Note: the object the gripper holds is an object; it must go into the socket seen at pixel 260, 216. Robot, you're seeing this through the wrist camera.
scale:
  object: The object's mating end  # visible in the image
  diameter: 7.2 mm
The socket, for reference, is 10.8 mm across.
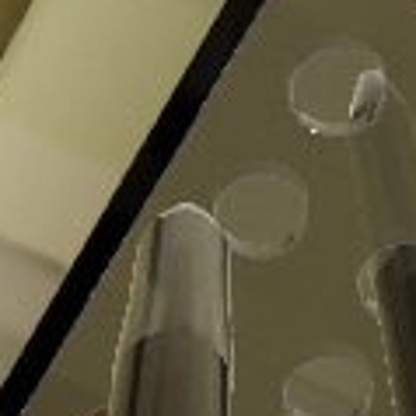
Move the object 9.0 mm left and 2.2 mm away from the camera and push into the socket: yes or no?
No. That move goes the wrong way. Tilt the object's tail end 15° away from the camera, pivoting on its leading end. Move the object 9.0 mm right and 2.2 mm away from the camera. Then push it straight in.

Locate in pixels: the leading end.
(187, 215)

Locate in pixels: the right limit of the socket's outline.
(305, 217)

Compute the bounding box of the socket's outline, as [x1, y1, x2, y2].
[217, 178, 305, 254]

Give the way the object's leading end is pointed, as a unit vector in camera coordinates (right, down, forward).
[0.00, -0.17, 0.99]

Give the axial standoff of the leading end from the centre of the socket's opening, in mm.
4.0

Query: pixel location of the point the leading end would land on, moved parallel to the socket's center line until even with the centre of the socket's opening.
(188, 198)
